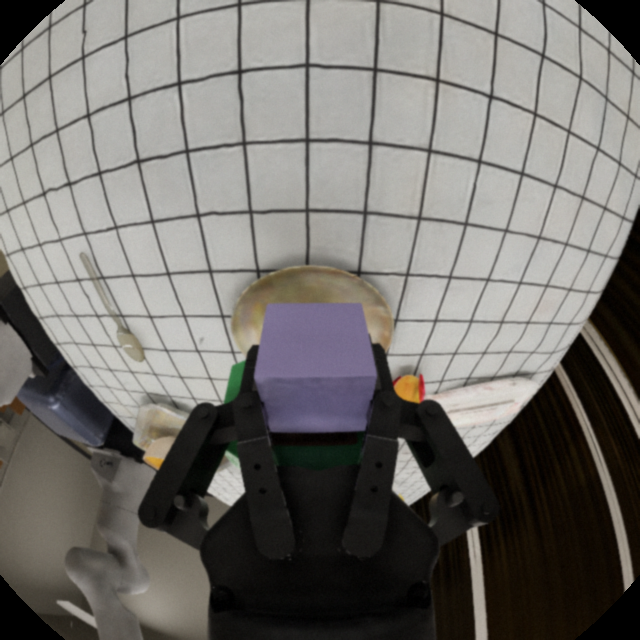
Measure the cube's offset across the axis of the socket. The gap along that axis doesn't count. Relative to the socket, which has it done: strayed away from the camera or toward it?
away
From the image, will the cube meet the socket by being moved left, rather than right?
Yes
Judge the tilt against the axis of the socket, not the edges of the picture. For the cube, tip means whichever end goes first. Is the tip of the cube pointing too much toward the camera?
Yes
